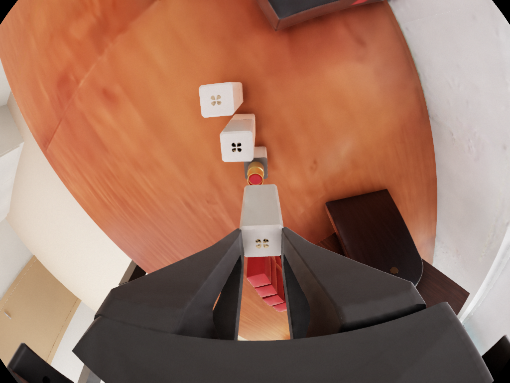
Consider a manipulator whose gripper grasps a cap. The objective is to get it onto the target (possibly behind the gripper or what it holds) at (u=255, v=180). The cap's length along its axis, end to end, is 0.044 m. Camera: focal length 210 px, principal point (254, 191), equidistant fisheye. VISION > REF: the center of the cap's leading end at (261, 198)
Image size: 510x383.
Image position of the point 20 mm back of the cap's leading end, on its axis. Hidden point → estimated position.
(261, 216)

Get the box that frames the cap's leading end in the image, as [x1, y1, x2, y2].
[244, 184, 277, 212]

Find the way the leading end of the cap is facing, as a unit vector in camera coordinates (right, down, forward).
[0.01, -0.48, 0.88]

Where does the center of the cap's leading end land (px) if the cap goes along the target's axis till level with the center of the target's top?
(260, 177)

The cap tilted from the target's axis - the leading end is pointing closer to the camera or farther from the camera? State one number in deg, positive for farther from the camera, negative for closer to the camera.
+0.9

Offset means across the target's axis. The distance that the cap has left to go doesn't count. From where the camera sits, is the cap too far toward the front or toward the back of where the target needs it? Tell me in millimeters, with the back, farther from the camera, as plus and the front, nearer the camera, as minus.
-2.3 mm

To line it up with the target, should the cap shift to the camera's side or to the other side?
the other side

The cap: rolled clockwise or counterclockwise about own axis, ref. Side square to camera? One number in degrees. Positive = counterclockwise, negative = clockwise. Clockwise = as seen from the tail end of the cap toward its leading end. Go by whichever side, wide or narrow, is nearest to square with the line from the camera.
+1.3

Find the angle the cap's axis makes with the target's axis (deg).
1.0
